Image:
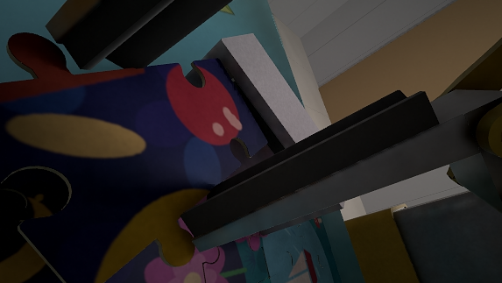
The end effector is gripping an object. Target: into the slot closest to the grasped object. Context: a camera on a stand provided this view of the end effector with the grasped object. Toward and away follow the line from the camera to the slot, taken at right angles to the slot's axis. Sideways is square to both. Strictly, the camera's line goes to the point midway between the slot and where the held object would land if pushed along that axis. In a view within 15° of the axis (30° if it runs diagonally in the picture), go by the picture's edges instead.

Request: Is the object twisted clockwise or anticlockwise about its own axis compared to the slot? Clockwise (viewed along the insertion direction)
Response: Clockwise
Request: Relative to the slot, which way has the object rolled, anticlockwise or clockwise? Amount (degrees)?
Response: 4° clockwise
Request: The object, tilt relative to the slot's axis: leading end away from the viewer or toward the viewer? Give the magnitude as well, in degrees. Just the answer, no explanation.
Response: 0°
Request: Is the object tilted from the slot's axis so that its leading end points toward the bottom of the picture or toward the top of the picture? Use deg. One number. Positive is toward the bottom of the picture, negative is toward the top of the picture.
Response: 6
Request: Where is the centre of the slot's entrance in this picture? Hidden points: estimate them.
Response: (259, 124)
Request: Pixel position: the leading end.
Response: (243, 102)
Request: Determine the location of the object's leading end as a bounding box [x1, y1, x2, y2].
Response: [216, 58, 268, 143]
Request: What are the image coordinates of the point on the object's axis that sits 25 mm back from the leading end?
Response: (211, 116)
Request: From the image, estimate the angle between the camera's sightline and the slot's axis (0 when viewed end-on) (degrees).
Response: 32
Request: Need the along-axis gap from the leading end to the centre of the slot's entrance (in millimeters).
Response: 2
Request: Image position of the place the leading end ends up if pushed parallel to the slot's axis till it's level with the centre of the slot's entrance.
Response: (245, 101)
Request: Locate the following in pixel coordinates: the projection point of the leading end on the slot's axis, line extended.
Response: (258, 126)
